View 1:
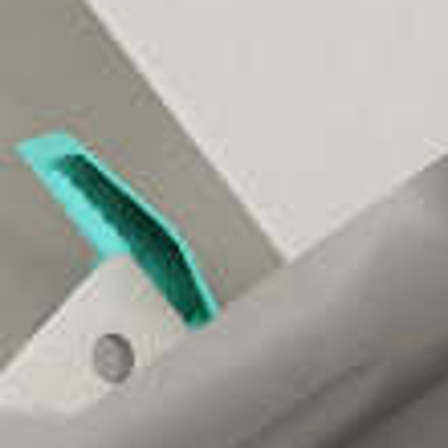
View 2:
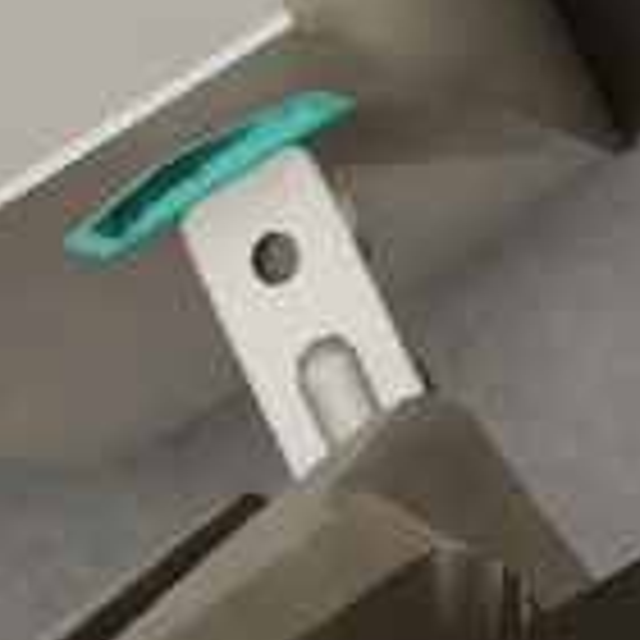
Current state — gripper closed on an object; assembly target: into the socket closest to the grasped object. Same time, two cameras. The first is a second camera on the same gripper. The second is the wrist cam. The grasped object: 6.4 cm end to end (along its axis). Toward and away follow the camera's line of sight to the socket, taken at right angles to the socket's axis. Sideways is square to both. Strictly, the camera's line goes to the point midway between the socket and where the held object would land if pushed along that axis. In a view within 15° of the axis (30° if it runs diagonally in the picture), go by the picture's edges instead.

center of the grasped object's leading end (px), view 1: (160, 296)
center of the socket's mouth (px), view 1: (138, 244)
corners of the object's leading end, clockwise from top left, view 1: (107, 241), (122, 238), (213, 352), (198, 354)
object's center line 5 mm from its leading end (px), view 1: (95, 371)
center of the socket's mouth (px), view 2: (196, 170)
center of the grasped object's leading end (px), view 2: (240, 171)
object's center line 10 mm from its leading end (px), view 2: (340, 384)
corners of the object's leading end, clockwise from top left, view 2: (168, 211), (300, 127), (312, 131), (180, 214)
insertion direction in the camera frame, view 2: [-0.41, -0.79, 0.46]
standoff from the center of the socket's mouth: 1 mm
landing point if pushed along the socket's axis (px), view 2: (226, 142)
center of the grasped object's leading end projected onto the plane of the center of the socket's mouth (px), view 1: (178, 276)
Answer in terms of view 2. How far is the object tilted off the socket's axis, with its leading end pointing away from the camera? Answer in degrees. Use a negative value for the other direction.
+0.1
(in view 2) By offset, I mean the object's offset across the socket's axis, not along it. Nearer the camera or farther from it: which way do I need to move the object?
Farther from it.
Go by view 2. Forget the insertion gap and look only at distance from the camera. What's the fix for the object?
Move it away from the camera.
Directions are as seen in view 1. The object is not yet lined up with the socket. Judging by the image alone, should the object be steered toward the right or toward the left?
Toward the left
